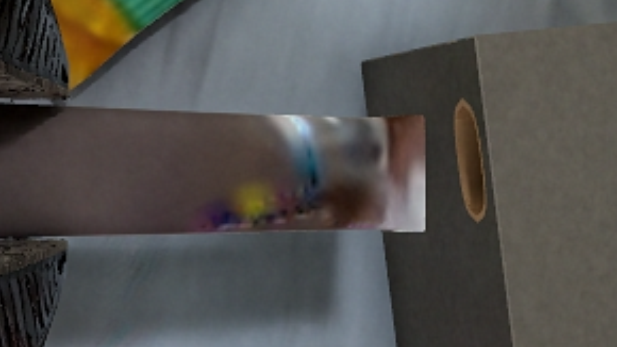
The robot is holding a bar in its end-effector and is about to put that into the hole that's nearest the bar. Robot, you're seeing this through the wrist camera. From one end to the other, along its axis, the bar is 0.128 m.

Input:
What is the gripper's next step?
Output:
Tilt the bar's back end 7 deg toward the bottom of the picture and 10 deg to the far side, pivoting on its leading end. Shift the bar 1.2 mm toward the top of the picture and 14.6 mm to the far side. Then push it straight in.
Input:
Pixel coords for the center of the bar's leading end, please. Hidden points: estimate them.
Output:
(424,173)
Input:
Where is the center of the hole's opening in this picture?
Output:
(469,160)
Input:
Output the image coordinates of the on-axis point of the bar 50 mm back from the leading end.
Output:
(179,171)
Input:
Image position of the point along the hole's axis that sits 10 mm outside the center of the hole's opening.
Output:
(426,167)
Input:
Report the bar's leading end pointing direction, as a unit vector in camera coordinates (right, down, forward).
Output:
[0.78, 0.03, 0.62]
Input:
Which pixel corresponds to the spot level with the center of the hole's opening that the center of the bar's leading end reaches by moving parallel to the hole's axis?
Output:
(504,161)
